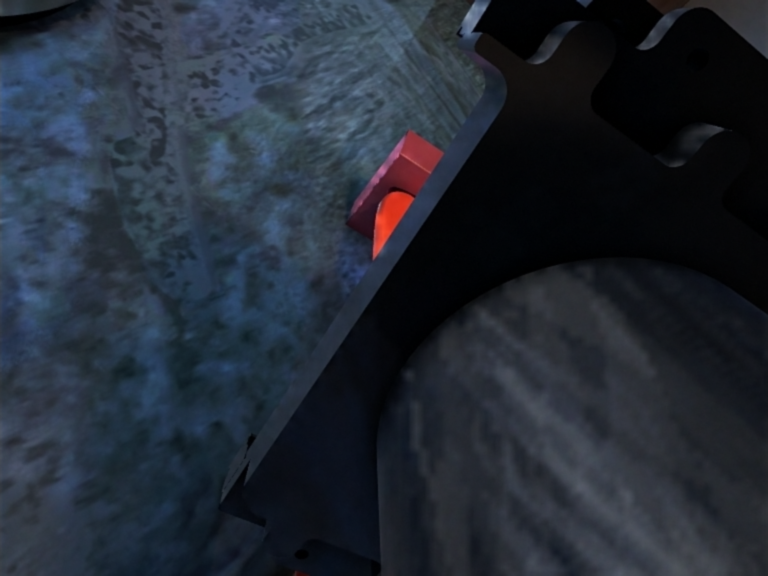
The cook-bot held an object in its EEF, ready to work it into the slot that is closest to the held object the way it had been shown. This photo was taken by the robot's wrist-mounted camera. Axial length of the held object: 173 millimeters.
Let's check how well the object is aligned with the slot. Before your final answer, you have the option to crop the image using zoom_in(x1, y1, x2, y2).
zoom_in(350, 160, 450, 260)
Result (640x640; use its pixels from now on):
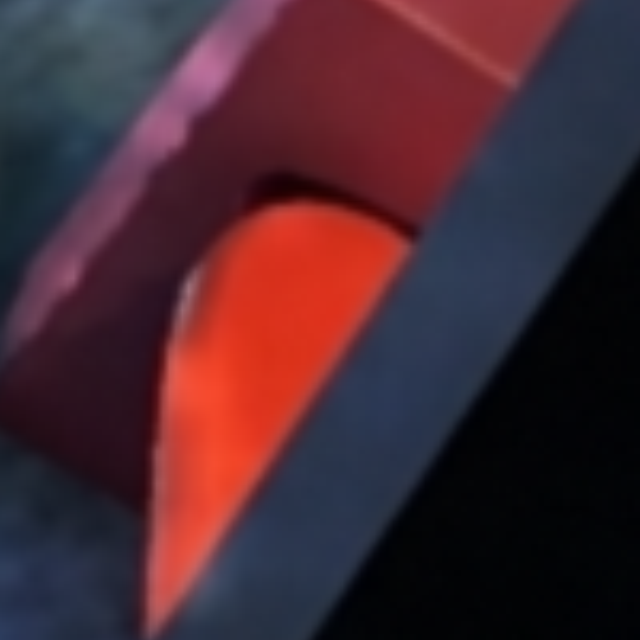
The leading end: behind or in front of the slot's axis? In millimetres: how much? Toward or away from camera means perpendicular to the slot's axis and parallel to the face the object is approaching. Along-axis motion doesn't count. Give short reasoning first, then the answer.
Leading end at (364, 249), slot at (391, 267)
Gap along the axis ≈ 1.2 mm
Pushed straight in, it lands at (368, 238)
Its miss has a component of 20.4 px toward the viewer
Scale that way ≈ 11.26 px/mm
Offset = 20.4 / 11.26 = 1.8 mm
Final answer: in front, 1.8 mm
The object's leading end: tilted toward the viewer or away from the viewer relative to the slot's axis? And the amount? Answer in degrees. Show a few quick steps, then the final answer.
Leading end at (364, 249)
10 mm back along its center line: (348, 340)
If it were straight, that would be at (334, 341)
The difference has a component of 4.0 px toward the viewer
At about 11.34 px/mm, that's 4.0 / 11.34 = 0.4 mm
Its rear end leans asin(0.4 / 10) = 2° that way, so its leading end points away from the viewer
Final answer: away, 2°
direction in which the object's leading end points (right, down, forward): [0.14, -0.73, 0.67]
